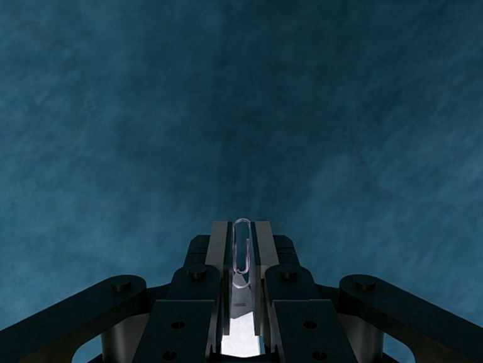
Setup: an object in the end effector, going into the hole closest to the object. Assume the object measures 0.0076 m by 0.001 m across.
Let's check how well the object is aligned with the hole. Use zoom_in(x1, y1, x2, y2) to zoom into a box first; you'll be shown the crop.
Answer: zoom_in(160, 200, 290, 330)
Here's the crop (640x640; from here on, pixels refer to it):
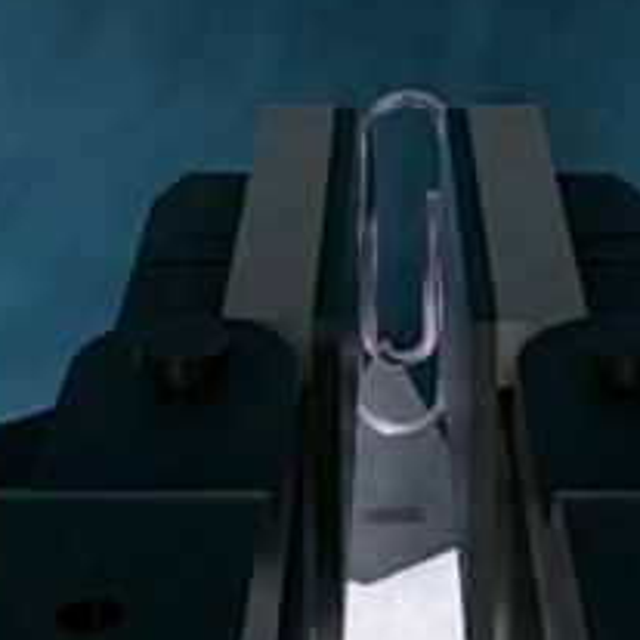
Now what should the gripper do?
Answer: Swing the object's tail end 5.4° to the left, pivoting on its leading end. Turn it 3.4° clockwise, as seen from its tail end. Move the object 2.8 mm to the left and 4.6 mm toward the viewer. Then guide it straight in.
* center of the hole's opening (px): (372, 516)
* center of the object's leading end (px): (400, 435)
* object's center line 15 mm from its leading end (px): (400, 262)
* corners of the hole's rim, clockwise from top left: (316, 511), (430, 505), (429, 521), (314, 528)
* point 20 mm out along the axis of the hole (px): (344, 283)
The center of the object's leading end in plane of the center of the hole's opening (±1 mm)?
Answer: no
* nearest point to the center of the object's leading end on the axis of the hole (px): (367, 476)
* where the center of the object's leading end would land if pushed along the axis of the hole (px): (405, 474)
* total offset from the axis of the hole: 5.4 mm
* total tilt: 5.4°
